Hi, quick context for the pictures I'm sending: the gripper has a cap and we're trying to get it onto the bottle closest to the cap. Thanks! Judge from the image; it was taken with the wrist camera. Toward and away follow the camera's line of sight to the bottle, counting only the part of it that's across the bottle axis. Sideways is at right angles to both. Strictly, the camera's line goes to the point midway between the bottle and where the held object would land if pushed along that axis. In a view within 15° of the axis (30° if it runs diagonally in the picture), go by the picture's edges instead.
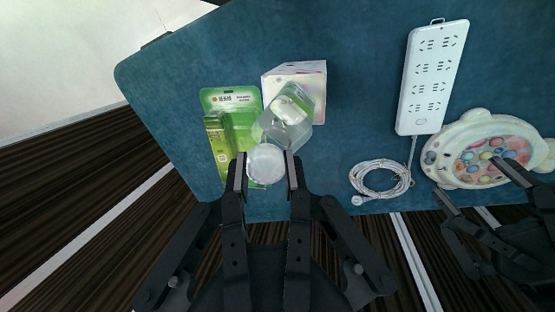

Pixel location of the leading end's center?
[265, 158]
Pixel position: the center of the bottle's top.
[275, 141]
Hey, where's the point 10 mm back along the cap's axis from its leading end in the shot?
[265, 165]
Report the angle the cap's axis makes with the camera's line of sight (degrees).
38
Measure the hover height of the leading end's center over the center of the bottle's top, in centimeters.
3.21
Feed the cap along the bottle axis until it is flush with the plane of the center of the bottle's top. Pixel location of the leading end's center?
[273, 141]
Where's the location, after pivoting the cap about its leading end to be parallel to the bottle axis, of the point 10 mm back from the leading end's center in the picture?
[262, 164]
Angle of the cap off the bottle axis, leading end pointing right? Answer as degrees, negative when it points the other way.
-16
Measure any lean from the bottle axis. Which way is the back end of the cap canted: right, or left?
It's canted right.
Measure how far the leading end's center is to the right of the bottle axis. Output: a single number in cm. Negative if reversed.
-0.20
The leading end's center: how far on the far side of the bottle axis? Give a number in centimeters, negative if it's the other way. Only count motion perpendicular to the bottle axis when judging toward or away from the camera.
+0.12
